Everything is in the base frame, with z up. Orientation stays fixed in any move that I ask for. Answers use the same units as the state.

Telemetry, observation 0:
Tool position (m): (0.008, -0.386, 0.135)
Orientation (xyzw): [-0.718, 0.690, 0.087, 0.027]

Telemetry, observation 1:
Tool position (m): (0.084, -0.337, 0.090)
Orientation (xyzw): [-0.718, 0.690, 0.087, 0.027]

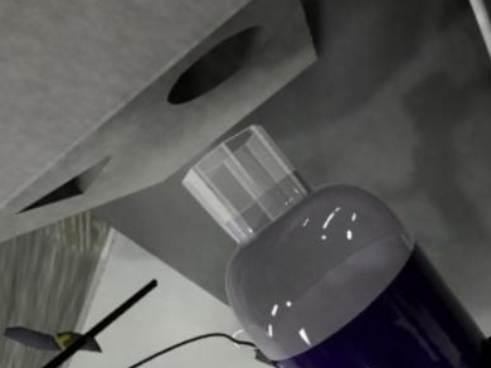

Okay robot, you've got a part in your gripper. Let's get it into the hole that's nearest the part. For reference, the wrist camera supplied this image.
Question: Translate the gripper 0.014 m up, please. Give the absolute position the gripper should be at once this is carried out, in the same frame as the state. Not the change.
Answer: (0.084, -0.337, 0.104)

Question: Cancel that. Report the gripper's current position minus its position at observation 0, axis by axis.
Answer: (0.076, 0.049, -0.045)

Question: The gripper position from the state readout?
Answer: (0.084, -0.337, 0.090)
